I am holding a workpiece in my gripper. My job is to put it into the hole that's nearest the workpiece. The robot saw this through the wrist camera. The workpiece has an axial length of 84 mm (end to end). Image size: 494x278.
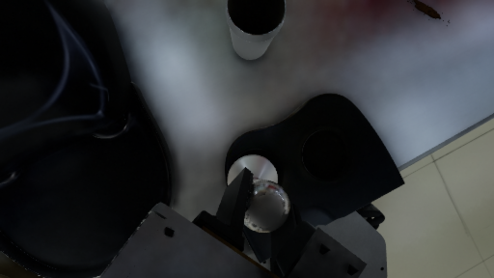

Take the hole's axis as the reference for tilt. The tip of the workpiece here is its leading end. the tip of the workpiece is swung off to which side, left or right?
left
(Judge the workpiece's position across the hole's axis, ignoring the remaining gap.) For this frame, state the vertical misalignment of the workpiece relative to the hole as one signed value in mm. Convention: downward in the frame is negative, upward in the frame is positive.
-2.2 mm
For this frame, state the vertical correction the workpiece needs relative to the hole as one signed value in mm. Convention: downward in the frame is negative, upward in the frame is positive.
+2.2 mm
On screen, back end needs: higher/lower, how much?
Higher, 8°
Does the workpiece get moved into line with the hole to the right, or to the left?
right
